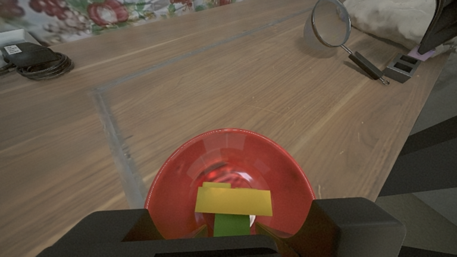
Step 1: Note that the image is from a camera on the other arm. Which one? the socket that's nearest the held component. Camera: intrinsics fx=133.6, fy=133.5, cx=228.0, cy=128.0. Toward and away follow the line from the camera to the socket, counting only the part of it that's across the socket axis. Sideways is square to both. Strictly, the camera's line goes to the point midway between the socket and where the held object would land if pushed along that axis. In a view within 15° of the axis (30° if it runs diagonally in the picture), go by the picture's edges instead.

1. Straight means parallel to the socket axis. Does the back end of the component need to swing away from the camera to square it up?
No
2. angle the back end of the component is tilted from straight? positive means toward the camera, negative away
-14°
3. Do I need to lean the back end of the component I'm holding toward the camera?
Yes.
